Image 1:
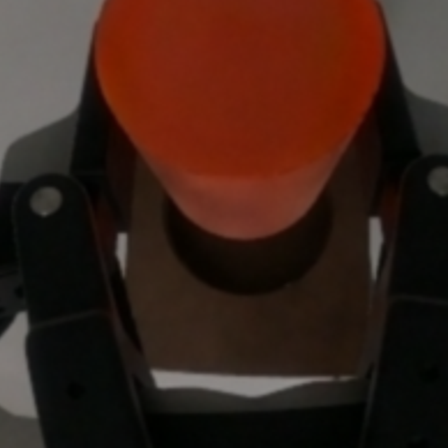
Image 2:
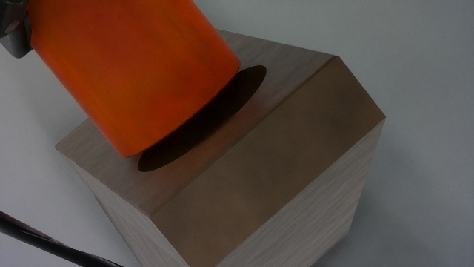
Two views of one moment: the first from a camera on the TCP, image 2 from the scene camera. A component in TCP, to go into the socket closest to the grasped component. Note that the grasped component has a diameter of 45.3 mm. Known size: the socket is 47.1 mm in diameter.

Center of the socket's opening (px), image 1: (247, 210)
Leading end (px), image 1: (244, 157)
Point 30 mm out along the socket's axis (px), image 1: (245, 198)
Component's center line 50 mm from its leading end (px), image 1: (241, 98)
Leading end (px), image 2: (181, 109)
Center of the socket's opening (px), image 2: (201, 117)
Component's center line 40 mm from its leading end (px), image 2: (96, 4)
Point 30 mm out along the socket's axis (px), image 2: (137, 38)
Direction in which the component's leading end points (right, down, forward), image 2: [0.61, 0.77, 0.19]
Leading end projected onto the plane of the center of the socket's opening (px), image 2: (186, 116)
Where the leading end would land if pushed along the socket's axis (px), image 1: (244, 159)

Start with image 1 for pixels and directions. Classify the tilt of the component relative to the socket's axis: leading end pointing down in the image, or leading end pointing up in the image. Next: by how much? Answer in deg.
Down, 3 degrees

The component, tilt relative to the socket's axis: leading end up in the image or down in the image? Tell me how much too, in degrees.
Down, 3 degrees

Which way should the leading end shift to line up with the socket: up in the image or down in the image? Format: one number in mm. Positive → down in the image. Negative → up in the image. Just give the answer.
14.5

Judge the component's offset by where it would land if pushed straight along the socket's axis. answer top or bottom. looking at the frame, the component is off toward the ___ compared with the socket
top

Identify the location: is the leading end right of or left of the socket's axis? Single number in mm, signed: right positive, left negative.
-0.9

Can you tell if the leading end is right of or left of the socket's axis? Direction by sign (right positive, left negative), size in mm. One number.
-0.9

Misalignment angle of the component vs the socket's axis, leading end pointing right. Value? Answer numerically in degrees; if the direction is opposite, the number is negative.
-1

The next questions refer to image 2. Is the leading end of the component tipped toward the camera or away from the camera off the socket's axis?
Toward

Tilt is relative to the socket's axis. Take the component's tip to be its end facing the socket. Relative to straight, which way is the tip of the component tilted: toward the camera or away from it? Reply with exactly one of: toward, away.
toward

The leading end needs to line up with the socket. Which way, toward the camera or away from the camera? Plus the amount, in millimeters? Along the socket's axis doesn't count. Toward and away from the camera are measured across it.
Toward, 14.2 mm

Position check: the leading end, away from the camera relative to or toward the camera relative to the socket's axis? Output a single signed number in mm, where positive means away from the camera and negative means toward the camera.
14.2
